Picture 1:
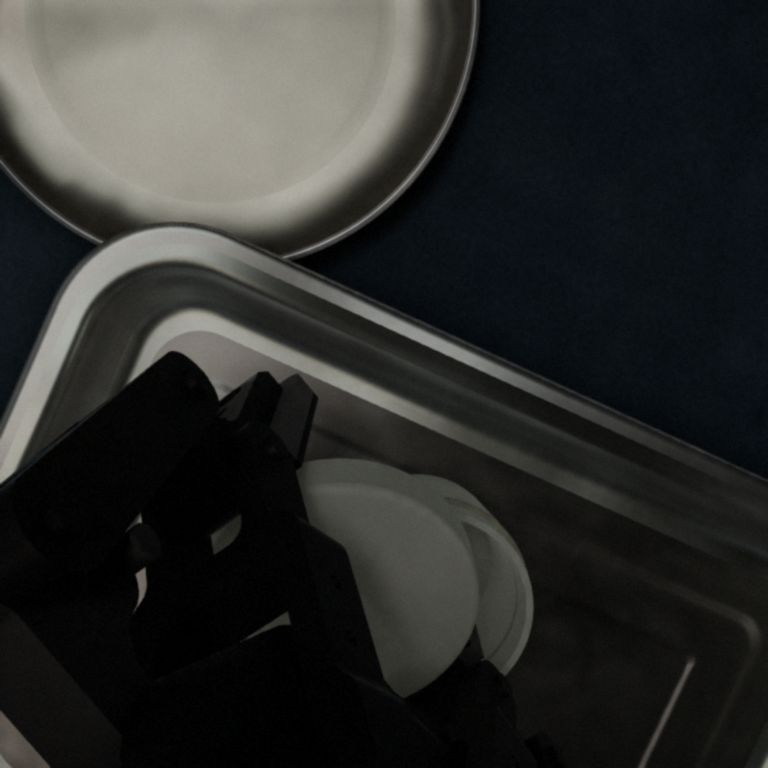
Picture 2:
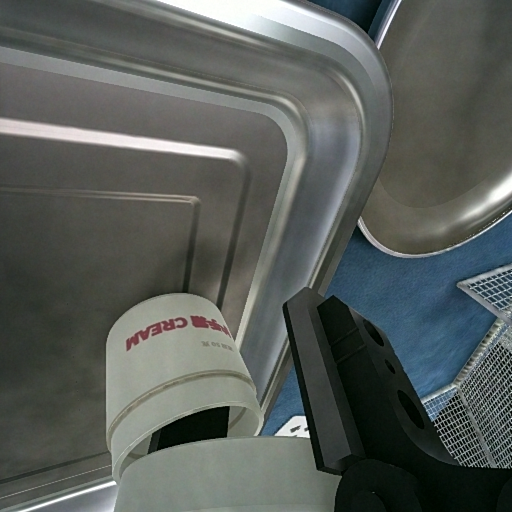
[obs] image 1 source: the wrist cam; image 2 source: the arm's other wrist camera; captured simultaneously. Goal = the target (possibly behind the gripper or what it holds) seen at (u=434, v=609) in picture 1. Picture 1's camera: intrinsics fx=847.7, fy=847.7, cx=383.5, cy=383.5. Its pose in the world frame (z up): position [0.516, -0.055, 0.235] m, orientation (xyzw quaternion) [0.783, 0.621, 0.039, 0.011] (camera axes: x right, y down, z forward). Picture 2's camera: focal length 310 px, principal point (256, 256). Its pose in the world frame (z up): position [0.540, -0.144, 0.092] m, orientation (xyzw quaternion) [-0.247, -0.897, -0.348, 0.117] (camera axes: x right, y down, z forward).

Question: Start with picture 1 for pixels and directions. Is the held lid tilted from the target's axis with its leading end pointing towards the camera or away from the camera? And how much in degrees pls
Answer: towards, 20 deg
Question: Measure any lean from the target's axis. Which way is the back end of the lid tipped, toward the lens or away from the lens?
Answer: Away from the lens
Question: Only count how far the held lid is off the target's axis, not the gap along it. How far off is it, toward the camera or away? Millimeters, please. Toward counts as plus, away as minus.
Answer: +17.5 mm
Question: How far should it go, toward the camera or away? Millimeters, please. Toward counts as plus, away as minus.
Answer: -17.5 mm
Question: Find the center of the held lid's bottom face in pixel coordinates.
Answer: (339, 574)
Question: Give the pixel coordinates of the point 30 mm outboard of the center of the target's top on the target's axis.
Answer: (450, 662)
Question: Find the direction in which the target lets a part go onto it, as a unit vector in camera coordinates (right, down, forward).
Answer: [-0.05, -0.07, 1.00]
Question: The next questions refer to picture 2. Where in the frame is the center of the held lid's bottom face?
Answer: (250, 478)
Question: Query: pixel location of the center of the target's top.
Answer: (195, 449)
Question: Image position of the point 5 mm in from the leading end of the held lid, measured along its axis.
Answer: (250, 507)
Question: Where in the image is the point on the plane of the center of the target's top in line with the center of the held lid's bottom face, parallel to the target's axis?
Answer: (222, 397)
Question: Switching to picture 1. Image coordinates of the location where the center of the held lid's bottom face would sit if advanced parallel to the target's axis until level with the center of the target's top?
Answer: (339, 548)
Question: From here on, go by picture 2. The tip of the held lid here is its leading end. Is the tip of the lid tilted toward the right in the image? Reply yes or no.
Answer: yes
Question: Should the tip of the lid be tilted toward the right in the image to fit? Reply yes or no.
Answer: no
